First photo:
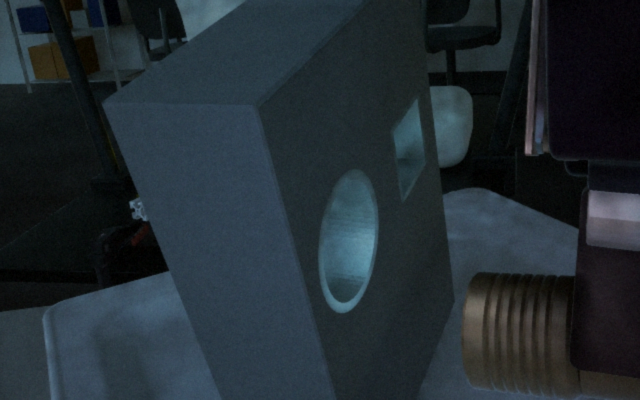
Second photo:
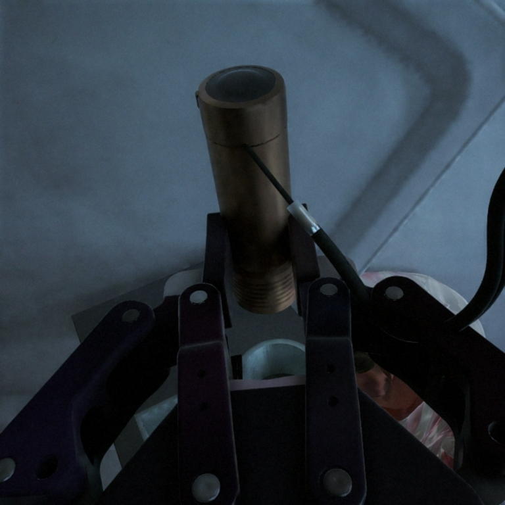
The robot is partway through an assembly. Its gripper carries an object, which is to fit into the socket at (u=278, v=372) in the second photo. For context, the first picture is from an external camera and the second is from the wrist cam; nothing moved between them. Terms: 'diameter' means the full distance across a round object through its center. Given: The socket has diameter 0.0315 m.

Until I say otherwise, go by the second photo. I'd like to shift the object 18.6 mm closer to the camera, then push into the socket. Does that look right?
Not yet. Swing the object's back end 5.0° farther from the camera, pivoting on its leading end. Then make that move, and guide it straight in.
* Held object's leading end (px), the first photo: [476, 329]
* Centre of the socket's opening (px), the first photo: [351, 241]
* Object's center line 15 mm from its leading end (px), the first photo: [541, 334]
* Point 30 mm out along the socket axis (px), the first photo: [467, 254]
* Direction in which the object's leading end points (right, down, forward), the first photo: [-0.89, 0.01, 0.46]
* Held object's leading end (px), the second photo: [266, 288]
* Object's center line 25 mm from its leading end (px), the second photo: [260, 246]
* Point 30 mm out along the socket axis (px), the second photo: [272, 326]
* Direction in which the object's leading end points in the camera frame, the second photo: [0.10, 0.69, 0.72]
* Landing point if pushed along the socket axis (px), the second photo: [272, 339]
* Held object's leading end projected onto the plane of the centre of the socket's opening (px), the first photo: [352, 309]
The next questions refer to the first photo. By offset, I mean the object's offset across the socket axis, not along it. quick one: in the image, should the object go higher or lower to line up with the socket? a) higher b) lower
a
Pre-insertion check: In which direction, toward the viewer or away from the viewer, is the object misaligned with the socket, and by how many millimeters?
Away from the viewer, 6.9 mm
